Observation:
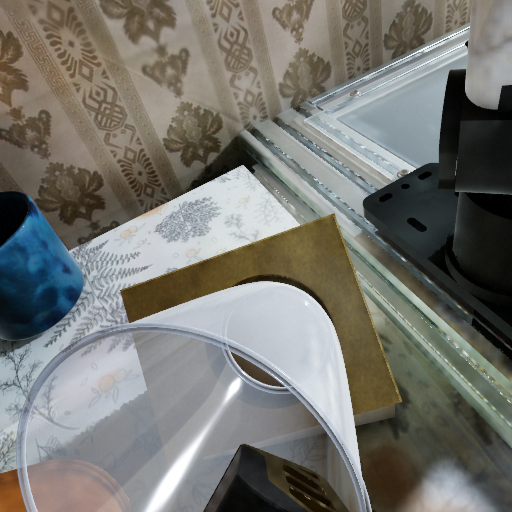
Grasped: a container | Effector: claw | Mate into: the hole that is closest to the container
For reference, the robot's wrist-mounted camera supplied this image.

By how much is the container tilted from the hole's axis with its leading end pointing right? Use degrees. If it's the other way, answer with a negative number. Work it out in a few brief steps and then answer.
Leading end at x=275, y=338
50 mm back along its center line: x=239, y=398
If it were straight, that would be at x=251, y=354
The difference has a component of 12.9 px left
At about 3.14 px/mm, that's 12.9 / 3.14 = 4.1 mm
Its back end leans asin(4.1 / 50) = 5° that way, so its leading end points right
Answer: 5
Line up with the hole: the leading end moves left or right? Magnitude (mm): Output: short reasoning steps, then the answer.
Leading end at x=275, y=338, hole at x=268, y=340
Gap along the axis ≈ 8.5 mm
Pushed straight in, it lands at x=278, y=336
Its miss has a component of 10.0 px right
Scale that way ≈ 2.23 px/mm
Offset = 10.0 / 2.23 = 4.5 mm
Answer: 4.5 mm left
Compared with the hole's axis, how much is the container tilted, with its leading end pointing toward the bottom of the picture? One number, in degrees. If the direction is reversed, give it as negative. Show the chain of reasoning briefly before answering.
Leading end at x=275, y=338
50 mm back along its center line: x=239, y=398
If it were straight, that would be at x=251, y=354
The difference has a component of 45.3 px toward the bottom of the picture
At about 3.29 px/mm, that's 45.3 / 3.29 = 13.8 mm
Its back end leans asin(13.8 / 50) = 16° that way, so its leading end points toward the top of the picture
Answer: -16
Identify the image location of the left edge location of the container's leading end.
x=220, y=335
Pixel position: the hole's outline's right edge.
x=336, y=342
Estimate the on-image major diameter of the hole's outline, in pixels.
135
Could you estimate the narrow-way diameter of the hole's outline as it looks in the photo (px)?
130
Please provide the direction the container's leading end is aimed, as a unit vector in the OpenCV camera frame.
[0.27, -0.19, 0.94]
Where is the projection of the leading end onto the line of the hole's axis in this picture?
x=265, y=342
